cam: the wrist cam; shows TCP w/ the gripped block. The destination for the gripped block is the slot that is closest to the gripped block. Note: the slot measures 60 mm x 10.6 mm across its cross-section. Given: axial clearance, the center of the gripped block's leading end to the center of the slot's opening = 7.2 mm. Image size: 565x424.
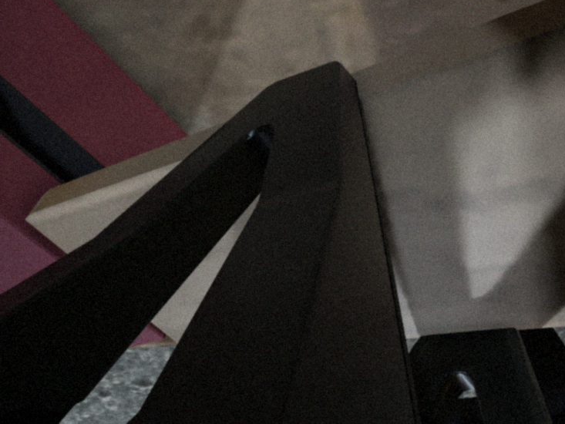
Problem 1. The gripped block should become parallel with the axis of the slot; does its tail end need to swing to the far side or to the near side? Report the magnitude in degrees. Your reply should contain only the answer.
0°

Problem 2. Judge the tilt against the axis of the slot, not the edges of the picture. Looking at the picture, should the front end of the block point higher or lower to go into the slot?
lower

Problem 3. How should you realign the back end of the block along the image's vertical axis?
Tilt it up

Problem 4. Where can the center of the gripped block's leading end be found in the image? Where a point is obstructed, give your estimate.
[122, 282]

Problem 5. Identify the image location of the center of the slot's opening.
[80, 172]

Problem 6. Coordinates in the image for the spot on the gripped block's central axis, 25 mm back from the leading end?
[196, 267]

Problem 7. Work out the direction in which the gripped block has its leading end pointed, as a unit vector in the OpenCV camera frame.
[-0.80, 0.20, 0.56]

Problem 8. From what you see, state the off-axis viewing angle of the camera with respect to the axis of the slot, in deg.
38

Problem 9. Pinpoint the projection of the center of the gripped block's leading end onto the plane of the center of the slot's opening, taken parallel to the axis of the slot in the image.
[104, 288]
